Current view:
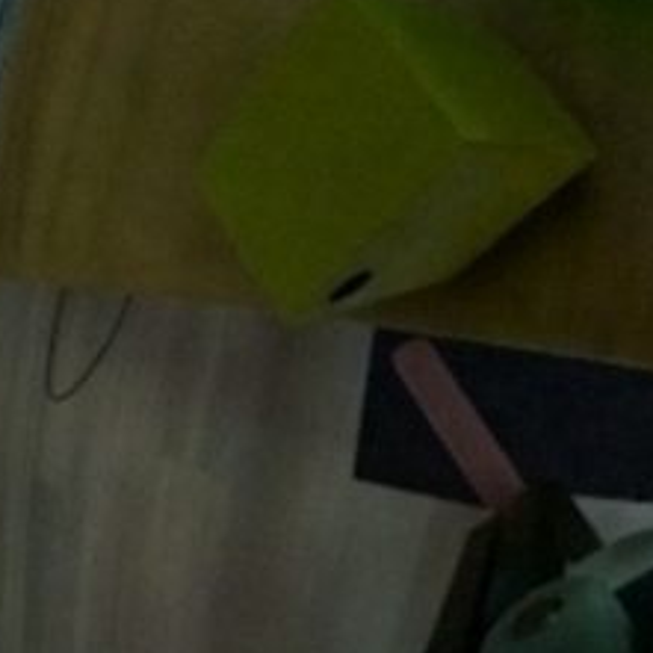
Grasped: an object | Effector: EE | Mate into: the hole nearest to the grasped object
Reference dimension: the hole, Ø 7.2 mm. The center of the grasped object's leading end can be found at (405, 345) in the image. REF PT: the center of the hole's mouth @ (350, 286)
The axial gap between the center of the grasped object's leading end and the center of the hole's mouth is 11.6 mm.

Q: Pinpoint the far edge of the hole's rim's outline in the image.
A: (354, 291)
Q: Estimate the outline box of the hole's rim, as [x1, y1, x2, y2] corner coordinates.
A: [329, 271, 371, 301]
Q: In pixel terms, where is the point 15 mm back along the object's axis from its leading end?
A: (464, 433)
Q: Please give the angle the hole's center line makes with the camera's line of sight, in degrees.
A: 75
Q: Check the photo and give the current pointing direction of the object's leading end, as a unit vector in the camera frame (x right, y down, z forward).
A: [-0.55, -0.83, 0.07]
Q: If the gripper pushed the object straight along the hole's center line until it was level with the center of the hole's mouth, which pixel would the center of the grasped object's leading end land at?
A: (361, 279)
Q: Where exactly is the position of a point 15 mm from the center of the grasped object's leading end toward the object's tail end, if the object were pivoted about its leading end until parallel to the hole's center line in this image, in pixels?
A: (464, 432)
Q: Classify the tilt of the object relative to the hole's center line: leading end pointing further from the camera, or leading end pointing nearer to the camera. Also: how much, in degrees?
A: 1 deg further
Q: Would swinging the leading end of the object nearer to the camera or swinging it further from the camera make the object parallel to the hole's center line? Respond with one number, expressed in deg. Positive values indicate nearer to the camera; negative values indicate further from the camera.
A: 1
